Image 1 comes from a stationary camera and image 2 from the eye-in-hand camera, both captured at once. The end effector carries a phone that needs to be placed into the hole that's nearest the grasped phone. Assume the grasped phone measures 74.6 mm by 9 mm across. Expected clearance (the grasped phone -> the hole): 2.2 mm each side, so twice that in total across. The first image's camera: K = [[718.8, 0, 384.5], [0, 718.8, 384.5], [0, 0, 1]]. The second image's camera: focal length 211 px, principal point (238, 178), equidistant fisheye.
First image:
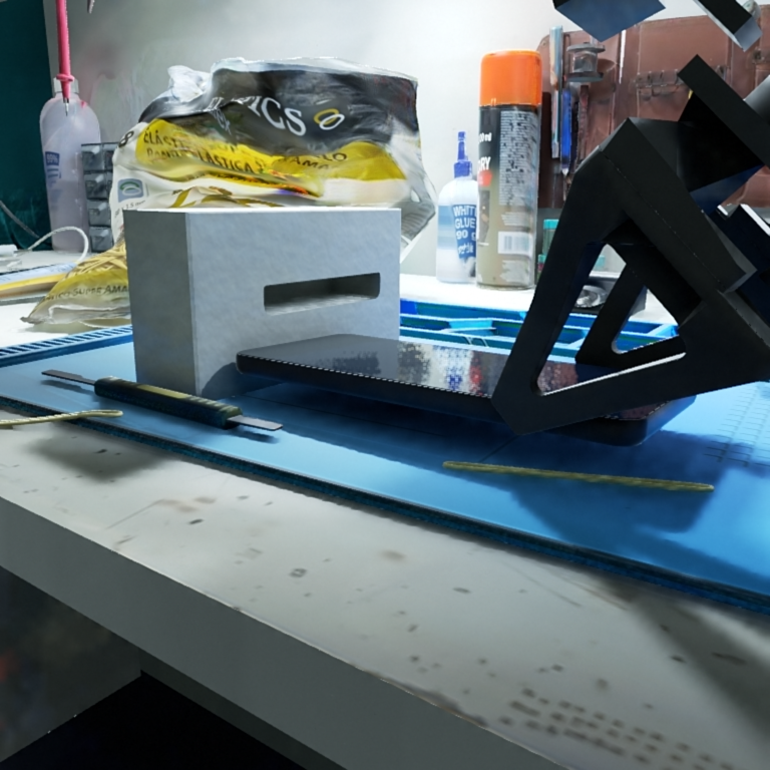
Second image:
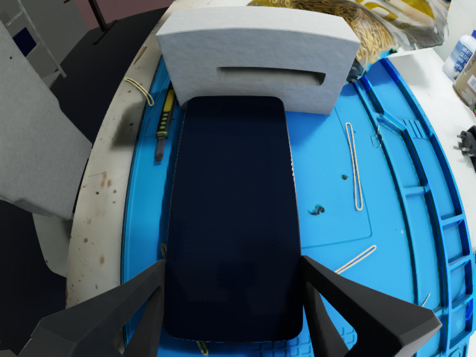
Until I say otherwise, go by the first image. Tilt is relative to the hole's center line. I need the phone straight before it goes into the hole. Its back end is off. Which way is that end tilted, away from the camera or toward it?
Away from the camera.
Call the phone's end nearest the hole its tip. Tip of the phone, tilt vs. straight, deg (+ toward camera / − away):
3°
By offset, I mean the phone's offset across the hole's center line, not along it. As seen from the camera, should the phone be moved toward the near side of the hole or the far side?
far
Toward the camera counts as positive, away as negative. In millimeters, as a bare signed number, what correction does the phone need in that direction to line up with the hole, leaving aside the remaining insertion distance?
-21
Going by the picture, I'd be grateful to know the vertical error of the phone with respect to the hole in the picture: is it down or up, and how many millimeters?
Down, 29 mm
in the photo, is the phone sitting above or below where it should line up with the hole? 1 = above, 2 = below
2
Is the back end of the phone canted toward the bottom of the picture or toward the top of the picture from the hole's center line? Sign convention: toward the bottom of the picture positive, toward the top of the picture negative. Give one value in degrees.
-1
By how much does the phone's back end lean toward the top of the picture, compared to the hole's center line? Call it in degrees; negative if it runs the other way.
1
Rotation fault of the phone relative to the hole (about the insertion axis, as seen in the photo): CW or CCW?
CW
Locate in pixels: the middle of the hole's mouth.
(327, 292)
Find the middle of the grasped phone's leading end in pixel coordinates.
(290, 350)
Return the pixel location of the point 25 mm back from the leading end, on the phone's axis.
(333, 357)
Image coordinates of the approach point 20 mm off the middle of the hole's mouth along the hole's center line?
(359, 296)
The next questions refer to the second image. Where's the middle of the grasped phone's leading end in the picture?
(235, 98)
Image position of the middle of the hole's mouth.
(271, 75)
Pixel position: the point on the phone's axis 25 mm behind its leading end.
(234, 122)
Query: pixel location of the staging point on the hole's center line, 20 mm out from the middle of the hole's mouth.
(273, 93)
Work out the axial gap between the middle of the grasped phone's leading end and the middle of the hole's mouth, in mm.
3
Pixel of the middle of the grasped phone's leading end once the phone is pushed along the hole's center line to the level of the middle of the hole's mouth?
(235, 96)
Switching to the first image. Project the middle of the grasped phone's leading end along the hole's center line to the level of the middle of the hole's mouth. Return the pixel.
(286, 349)
